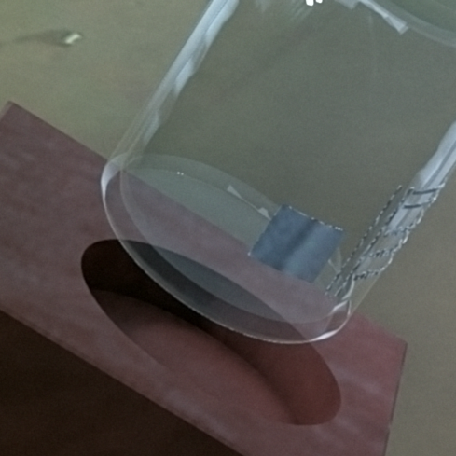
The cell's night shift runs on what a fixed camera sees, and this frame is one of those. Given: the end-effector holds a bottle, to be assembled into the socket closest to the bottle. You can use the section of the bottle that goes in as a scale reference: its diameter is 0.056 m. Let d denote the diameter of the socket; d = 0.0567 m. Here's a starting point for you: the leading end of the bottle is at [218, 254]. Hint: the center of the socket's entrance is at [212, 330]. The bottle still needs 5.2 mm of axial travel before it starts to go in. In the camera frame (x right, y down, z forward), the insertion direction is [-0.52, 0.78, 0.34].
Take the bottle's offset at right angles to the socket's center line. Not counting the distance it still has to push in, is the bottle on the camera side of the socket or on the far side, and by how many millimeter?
On the far side, 22.7 mm.
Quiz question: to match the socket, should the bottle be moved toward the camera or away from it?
Toward it
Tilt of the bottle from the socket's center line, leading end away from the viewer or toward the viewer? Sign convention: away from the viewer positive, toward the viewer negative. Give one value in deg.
6.6
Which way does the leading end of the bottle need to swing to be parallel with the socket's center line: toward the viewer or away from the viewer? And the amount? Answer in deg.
Toward, 6.6°
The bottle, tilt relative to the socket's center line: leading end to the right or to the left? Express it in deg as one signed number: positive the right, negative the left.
-1.5
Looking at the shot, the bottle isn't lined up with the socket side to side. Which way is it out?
Left
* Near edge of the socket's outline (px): [182, 379]
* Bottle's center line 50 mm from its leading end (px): [352, 57]
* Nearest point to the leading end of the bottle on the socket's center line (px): [226, 308]
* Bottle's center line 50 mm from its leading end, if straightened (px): [351, 45]
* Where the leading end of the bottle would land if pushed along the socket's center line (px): [205, 275]
